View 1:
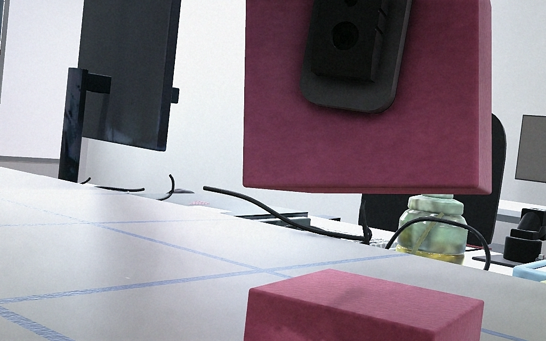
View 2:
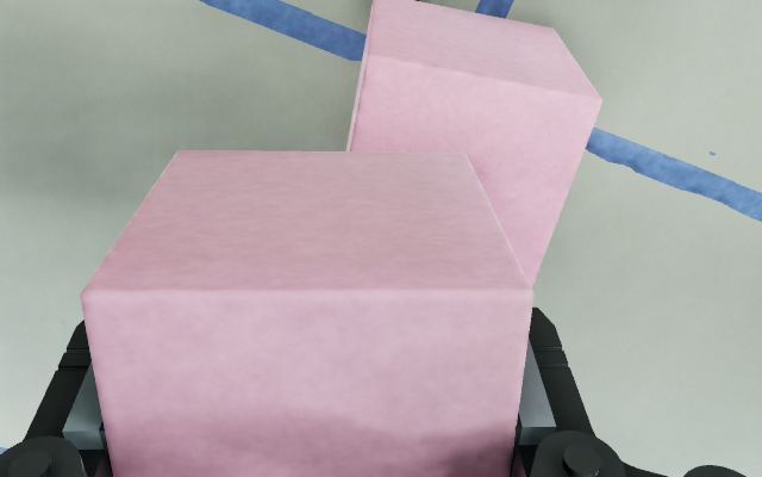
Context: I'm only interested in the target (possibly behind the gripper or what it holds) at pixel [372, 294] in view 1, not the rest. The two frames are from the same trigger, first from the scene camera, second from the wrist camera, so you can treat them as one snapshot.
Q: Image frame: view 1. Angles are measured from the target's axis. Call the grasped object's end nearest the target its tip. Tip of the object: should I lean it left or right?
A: Left.

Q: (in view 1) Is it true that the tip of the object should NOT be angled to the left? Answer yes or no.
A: no

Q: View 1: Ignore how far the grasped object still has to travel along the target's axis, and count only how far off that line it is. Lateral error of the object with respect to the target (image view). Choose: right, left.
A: Left

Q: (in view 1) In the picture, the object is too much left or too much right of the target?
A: Too much left

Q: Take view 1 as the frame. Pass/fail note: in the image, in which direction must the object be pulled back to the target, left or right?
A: Right

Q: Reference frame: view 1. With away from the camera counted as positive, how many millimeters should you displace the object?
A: 31.9 mm

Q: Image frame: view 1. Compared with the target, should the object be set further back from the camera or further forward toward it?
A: Further back

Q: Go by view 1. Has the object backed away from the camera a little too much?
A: No

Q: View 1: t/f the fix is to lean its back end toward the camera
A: true

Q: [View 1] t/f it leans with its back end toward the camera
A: false
